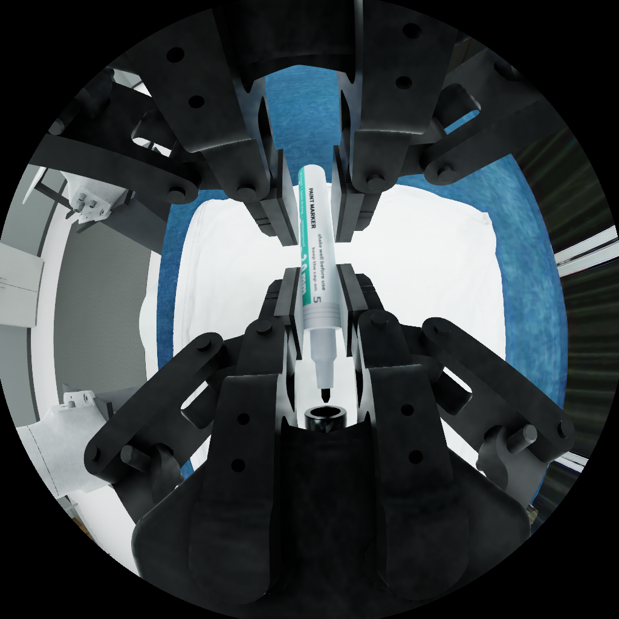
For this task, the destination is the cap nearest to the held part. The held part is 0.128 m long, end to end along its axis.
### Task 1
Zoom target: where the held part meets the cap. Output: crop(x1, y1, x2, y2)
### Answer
crop(280, 330, 390, 440)
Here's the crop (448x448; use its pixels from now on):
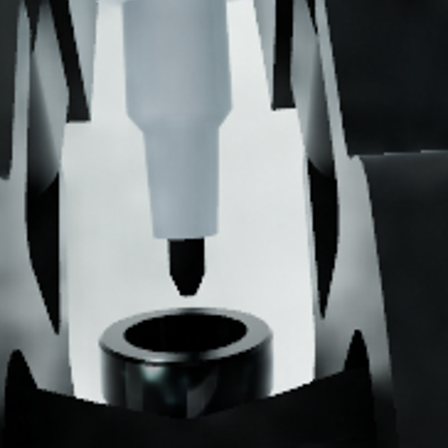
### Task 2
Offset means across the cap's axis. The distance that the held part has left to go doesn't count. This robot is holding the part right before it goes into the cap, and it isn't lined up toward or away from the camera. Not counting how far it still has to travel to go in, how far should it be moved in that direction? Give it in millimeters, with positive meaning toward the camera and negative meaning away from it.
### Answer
+10 mm
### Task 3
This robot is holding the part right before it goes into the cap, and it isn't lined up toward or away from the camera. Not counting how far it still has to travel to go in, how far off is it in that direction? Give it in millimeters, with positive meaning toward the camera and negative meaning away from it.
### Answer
-10 mm
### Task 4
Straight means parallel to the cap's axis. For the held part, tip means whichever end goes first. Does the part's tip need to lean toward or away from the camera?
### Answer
It needs to lean away from the camera.
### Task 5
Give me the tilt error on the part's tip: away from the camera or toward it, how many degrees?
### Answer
Toward the camera, 6°
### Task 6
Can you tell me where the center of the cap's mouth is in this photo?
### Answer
[185, 332]
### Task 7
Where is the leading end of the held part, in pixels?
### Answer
[188, 296]
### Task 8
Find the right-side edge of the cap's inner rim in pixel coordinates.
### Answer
[247, 328]
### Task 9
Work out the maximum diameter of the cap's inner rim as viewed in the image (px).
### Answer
123 px
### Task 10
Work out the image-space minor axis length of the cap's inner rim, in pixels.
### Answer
40 px
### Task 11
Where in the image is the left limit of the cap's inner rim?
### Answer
[123, 334]
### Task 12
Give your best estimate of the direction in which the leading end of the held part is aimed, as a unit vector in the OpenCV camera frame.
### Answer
[0.05, 0.97, -0.24]
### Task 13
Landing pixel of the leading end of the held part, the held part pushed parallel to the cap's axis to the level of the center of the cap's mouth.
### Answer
[188, 302]
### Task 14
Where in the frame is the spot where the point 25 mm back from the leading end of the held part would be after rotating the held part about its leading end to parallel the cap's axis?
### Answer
[177, 60]
